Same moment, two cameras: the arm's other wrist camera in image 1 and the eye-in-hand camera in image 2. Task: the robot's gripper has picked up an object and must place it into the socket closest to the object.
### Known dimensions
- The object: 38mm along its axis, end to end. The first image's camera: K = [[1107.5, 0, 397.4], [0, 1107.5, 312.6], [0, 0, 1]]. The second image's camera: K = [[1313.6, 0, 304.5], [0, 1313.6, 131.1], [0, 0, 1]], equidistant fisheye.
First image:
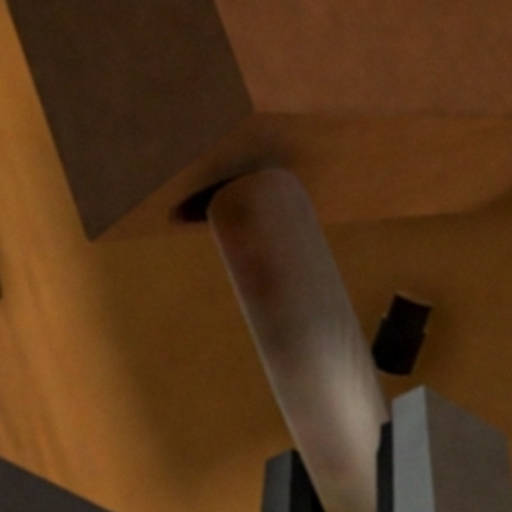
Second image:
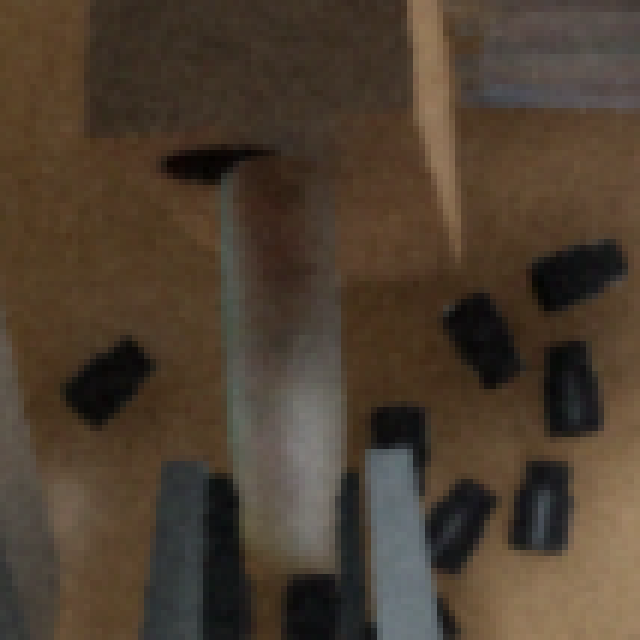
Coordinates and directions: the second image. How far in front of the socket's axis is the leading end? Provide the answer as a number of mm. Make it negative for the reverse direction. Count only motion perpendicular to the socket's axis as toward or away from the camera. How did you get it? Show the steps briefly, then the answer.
The second image: leading end at (276, 167), socket at (224, 166)
The first image: leading end at (249, 185), socket at (228, 198)
Let g be the gap along the axis, d the offset away from the second image's camera, and s the offset to the right in the second image
s ≈ 5.0 mm
In the second image it looks 0.2 mm out along the axis: 0.96 g + 0.29 d - 0.01 s = 0.2
In the first image it looks 2.5 mm across the axis (right is positive): 0.56 d + 0.83 s = 2.5
Solving: g = 1.2 mm, d = -2.9 mm
Final answer: +2.9
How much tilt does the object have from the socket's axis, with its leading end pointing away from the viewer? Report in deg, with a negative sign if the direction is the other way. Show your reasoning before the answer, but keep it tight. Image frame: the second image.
If it were straight, the object would be seen about 73° from end-on
It's seen about 74° from end-on
Its tail end leans 74 - 73 = 1° away from the viewer, so its leading end points toward the viewer
Final answer: -1
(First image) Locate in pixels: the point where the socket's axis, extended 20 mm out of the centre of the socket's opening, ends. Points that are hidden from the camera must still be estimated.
(289, 366)
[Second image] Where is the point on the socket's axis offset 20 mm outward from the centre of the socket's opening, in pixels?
(228, 371)
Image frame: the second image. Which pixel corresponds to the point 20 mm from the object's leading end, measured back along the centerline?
(284, 377)
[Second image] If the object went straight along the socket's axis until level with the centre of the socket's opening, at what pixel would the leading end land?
(275, 156)
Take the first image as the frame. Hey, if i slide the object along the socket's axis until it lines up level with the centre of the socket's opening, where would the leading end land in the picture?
(246, 177)
